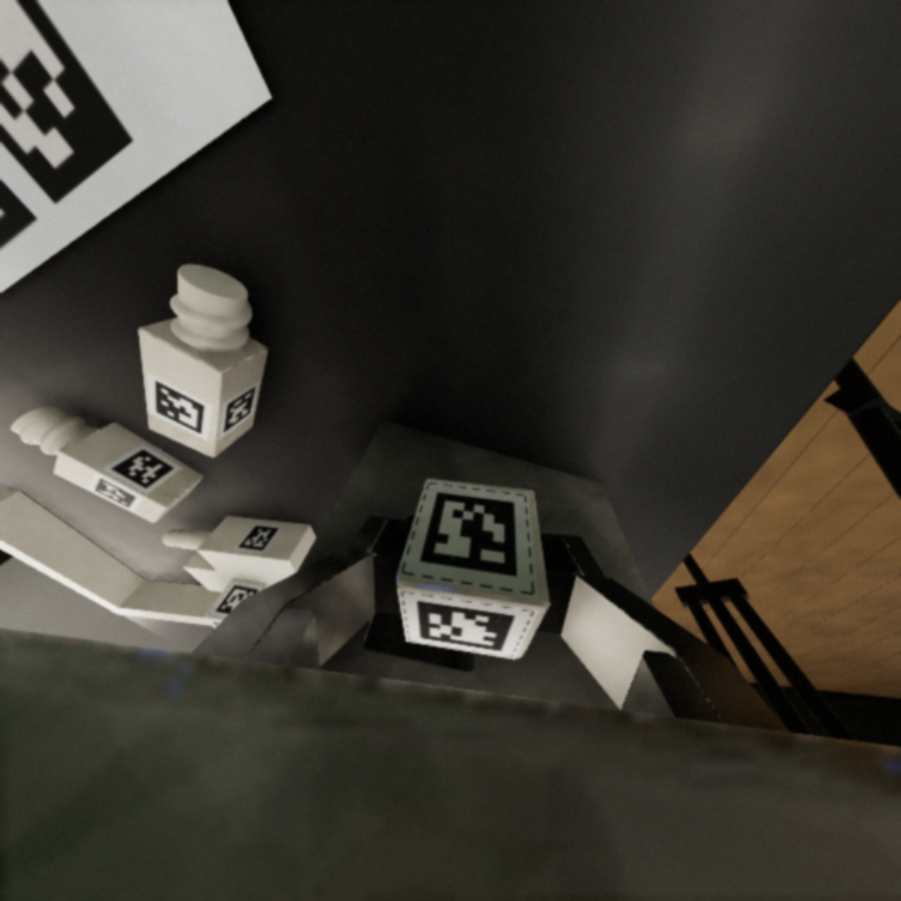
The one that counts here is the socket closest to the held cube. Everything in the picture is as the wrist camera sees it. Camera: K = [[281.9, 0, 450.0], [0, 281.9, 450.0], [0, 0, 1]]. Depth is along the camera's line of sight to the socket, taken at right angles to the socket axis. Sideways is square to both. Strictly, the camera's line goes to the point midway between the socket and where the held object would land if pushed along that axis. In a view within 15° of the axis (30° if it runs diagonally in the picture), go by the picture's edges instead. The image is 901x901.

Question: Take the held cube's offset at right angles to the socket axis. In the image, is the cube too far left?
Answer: No
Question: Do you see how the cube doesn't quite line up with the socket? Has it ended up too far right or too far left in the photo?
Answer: It's ended up too far right.
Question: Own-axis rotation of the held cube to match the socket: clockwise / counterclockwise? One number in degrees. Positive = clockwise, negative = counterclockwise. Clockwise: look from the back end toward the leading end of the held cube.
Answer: -1
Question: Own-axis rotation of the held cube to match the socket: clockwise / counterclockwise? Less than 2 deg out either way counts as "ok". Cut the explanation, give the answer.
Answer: ok
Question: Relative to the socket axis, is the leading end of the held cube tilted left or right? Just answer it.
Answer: Right
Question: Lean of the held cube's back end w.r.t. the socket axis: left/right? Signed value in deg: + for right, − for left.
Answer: -13
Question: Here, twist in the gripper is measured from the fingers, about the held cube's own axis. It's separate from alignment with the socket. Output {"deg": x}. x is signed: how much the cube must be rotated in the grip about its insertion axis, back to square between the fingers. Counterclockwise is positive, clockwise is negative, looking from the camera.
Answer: {"deg": 2}
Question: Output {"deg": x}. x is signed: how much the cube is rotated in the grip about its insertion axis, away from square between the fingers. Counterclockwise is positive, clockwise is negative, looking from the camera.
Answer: {"deg": -2}
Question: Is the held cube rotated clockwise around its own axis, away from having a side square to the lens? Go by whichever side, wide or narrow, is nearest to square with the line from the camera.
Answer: No
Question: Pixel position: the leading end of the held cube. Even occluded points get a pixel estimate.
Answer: (467,591)
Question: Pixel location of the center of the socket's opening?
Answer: (428,600)
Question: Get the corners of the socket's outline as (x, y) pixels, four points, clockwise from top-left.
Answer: (393,543), (478,565), (473,673), (361,647)
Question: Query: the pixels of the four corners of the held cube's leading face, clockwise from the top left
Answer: (427,540), (516,552), (522,662), (403,642)
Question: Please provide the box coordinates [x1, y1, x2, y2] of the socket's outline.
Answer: [361, 543, 478, 673]
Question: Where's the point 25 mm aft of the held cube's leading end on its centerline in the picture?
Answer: (474,540)
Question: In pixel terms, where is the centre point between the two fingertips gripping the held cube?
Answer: (470,545)
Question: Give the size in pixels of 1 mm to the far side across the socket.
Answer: 3.2
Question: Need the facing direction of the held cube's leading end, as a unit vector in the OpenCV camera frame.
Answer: [-0.03, 0.79, 0.61]
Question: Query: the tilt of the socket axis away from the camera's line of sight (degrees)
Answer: 24 deg
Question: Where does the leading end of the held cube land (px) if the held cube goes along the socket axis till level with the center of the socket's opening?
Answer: (456,607)
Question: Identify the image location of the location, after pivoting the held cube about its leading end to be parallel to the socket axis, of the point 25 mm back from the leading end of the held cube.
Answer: (498,546)
